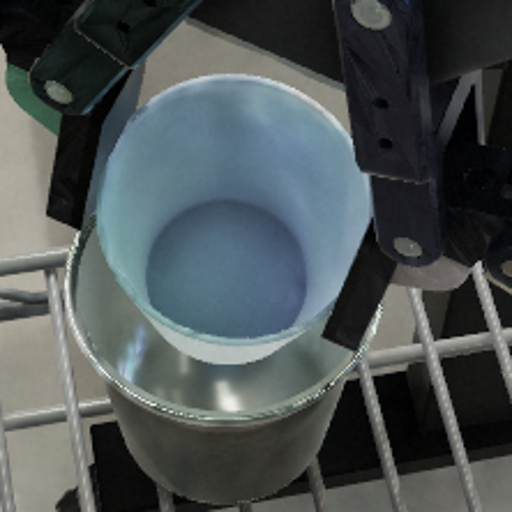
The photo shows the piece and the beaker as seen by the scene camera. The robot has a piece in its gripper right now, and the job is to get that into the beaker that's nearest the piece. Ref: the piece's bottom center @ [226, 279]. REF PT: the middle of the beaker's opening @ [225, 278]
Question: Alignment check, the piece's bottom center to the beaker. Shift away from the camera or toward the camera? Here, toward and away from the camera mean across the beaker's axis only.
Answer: Away

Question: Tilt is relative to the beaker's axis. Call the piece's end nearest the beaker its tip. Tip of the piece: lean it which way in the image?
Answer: Right

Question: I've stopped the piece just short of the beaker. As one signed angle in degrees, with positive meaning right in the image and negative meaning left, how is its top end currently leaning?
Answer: 2°

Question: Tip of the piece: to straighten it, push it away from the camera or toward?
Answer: Toward

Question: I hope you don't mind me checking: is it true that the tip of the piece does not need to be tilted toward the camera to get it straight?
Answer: No
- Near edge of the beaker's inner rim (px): [224, 417]
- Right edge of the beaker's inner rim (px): [378, 279]
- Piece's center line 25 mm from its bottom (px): [231, 253]
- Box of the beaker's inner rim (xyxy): [69, 154, 377, 415]
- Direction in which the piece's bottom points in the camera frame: [-0.14, 0.21, 0.97]
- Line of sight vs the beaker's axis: 31°
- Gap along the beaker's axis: 7.6 mm
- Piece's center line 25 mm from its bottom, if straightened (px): [227, 219]
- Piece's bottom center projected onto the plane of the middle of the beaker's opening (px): [226, 296]
